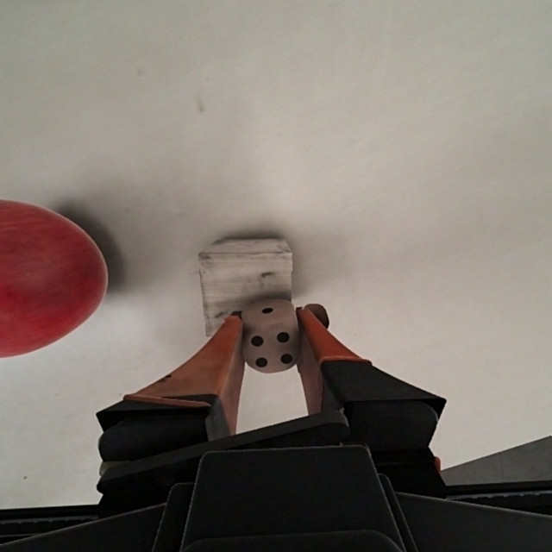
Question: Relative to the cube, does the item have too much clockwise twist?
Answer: No.
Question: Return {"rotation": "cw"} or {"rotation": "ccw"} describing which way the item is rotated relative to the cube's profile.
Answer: {"rotation": "ccw"}
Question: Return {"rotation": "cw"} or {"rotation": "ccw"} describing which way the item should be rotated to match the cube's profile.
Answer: {"rotation": "cw"}
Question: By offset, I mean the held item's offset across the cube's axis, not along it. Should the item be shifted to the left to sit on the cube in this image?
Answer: Yes
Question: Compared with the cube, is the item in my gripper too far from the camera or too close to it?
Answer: It's too far from the camera.
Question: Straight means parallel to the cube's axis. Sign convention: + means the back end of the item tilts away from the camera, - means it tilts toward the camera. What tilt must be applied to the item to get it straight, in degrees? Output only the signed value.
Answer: -2
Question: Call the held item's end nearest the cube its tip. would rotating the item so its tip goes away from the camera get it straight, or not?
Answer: yes
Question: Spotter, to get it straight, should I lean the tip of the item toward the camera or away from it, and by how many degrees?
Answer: Away from the camera, 2°
